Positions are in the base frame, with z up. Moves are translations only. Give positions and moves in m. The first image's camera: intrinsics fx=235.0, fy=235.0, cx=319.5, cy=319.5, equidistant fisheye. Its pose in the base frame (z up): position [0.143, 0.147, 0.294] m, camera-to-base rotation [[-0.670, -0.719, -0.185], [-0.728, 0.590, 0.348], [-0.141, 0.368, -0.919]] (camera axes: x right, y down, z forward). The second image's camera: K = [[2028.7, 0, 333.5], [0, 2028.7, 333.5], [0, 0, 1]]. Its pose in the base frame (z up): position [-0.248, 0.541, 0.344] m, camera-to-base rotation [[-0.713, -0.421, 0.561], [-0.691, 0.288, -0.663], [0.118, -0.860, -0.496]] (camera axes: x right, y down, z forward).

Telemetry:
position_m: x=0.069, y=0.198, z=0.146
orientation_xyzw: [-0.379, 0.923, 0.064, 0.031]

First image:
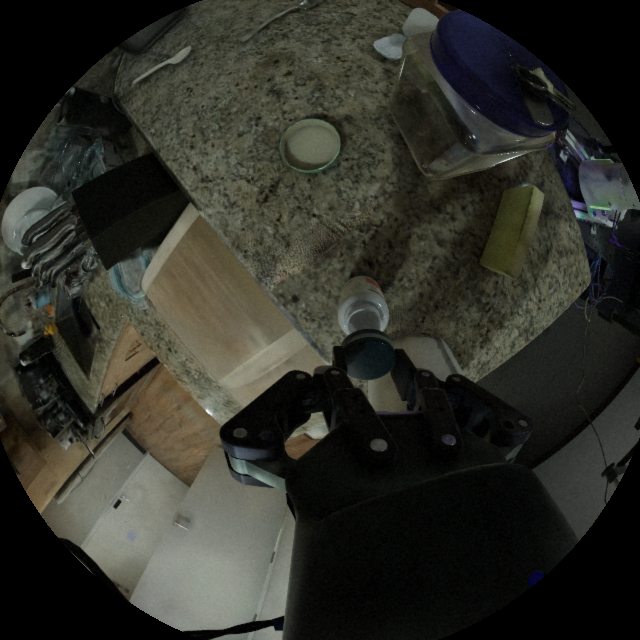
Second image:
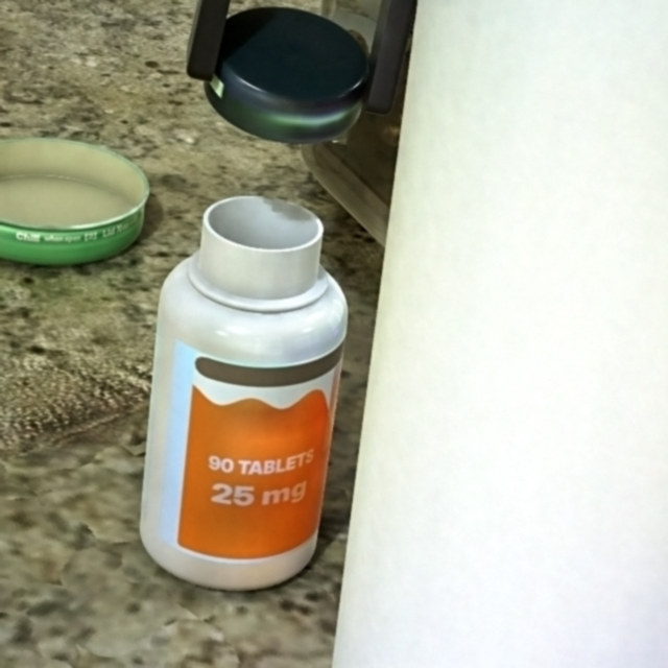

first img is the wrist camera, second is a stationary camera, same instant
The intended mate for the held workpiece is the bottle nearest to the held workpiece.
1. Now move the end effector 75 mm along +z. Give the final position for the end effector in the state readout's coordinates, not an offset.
x=0.069, y=0.198, z=0.221

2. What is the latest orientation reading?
[-0.379, 0.923, 0.064, 0.031]

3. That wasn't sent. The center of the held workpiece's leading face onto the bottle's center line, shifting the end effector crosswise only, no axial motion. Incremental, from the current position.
x=0.003, y=-0.001, z=0.000
